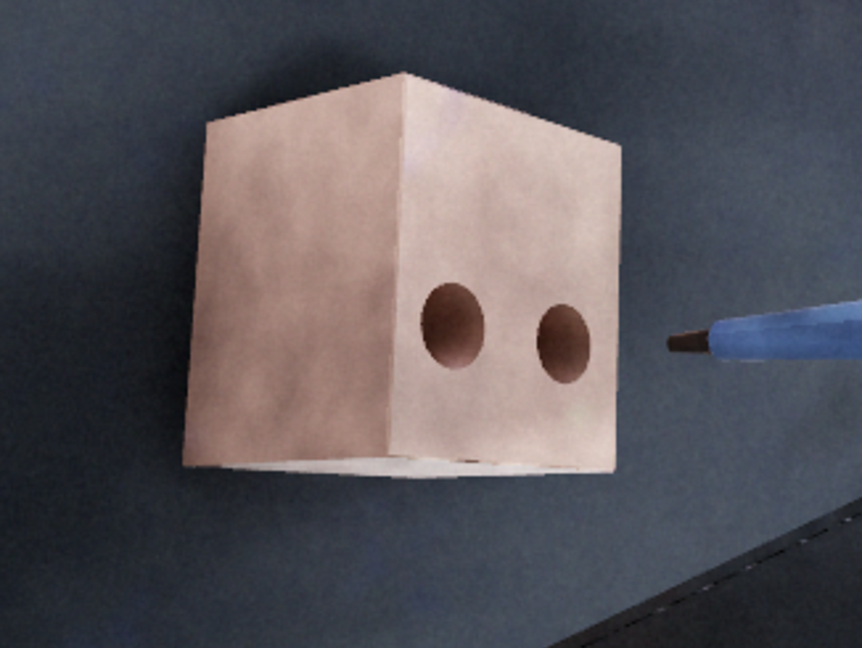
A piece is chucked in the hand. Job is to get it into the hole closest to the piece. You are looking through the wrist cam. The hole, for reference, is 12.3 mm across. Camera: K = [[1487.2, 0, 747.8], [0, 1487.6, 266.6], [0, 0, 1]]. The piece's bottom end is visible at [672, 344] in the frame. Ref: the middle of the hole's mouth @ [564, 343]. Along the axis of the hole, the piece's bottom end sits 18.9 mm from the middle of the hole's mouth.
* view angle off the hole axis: 48°
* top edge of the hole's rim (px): [560, 303]
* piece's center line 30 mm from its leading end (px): [846, 331]
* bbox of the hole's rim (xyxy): [536, 304, 590, 383]
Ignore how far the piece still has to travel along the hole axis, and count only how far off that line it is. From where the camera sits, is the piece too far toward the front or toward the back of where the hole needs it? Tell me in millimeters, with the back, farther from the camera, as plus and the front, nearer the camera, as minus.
+2 mm
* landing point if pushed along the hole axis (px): [575, 353]
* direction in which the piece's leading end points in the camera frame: [-0.81, 0.09, 0.58]
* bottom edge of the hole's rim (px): [567, 383]
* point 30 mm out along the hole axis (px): [723, 328]
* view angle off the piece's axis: 52°
